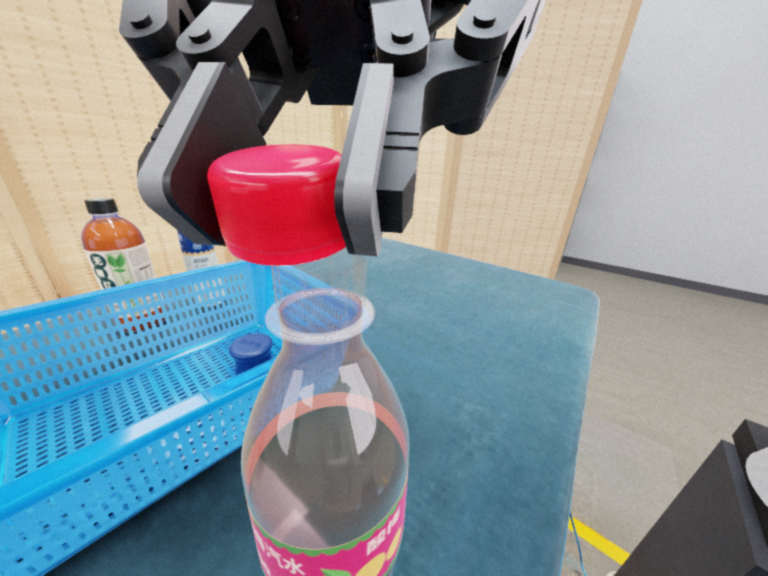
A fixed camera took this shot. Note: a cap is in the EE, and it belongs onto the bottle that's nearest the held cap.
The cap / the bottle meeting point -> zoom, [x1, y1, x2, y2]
[170, 120, 400, 350]
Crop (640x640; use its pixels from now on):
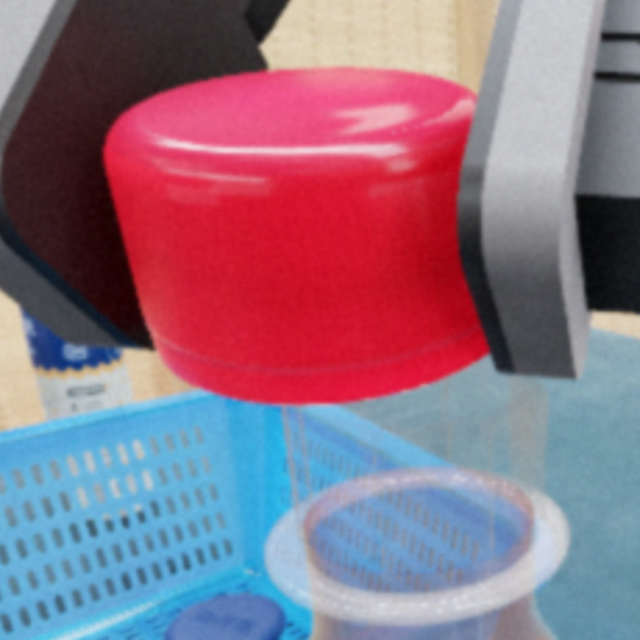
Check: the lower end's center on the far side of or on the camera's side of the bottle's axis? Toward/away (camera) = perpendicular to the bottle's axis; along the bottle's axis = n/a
camera's side
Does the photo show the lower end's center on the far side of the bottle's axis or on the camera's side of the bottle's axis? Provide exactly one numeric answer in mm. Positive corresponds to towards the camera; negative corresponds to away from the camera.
2.2
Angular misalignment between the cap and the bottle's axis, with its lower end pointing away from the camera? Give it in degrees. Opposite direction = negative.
12
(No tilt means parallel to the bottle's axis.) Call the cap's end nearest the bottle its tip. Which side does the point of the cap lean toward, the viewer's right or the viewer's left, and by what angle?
The viewer's right, 5°
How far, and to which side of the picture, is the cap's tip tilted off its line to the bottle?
5° to the right
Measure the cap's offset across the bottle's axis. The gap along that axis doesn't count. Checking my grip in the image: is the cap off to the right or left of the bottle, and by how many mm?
Left, 5.6 mm
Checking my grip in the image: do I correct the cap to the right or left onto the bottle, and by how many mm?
Right, 5.6 mm
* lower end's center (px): [348, 311]
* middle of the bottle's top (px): [414, 383]
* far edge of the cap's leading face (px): [344, 244]
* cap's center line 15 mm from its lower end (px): [313, 139]
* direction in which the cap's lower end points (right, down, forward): [-0.01, 0.79, 0.62]
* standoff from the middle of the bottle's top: 7.8 mm
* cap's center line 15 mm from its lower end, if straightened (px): [331, 132]
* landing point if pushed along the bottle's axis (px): [355, 393]
